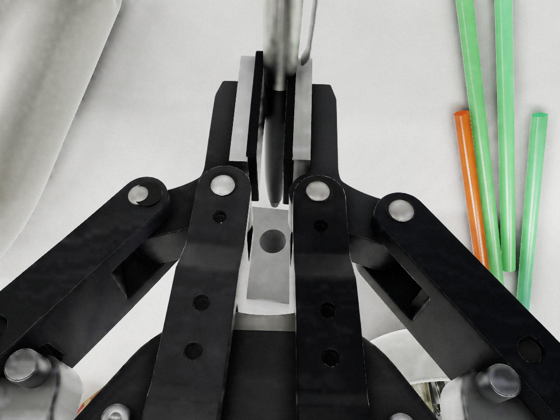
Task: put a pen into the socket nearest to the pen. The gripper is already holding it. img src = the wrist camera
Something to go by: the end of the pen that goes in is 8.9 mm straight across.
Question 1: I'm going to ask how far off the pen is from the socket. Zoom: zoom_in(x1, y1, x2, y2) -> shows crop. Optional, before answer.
zoom_in(180, 140, 330, 290)
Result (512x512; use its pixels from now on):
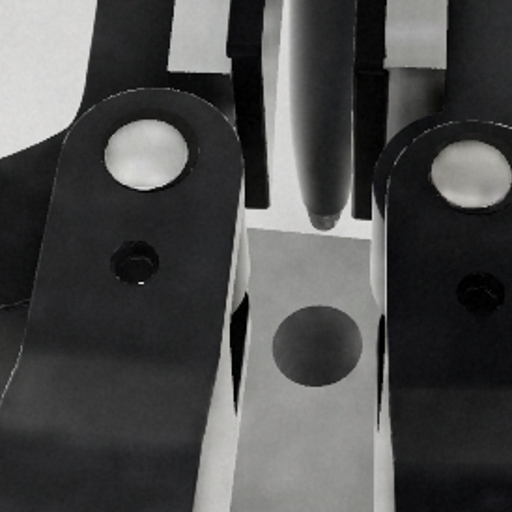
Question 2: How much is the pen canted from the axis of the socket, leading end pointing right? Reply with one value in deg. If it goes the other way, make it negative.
-5
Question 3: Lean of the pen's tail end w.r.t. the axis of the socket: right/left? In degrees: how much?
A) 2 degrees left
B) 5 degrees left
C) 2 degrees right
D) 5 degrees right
D
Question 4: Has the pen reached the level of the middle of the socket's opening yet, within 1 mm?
No
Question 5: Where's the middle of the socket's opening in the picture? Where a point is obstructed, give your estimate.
(317, 345)
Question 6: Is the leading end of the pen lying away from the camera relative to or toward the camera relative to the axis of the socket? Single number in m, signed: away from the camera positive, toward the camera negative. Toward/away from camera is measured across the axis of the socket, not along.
0.0058
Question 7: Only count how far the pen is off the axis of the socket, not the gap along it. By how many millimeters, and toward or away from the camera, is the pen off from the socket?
5.8 mm away from the camera.
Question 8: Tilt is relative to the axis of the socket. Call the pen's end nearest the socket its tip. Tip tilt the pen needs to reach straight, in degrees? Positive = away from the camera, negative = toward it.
-5°
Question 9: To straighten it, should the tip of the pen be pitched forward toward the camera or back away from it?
The tip should be pitched forward toward the camera.
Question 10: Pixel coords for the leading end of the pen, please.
(324, 220)
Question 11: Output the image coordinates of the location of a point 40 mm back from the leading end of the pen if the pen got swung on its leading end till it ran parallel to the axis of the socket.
(292, 21)
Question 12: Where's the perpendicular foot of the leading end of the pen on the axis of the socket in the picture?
(302, 265)
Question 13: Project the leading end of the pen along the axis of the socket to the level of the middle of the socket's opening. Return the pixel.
(337, 303)
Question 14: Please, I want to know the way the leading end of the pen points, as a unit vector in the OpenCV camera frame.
[-0.03, 0.45, 0.89]
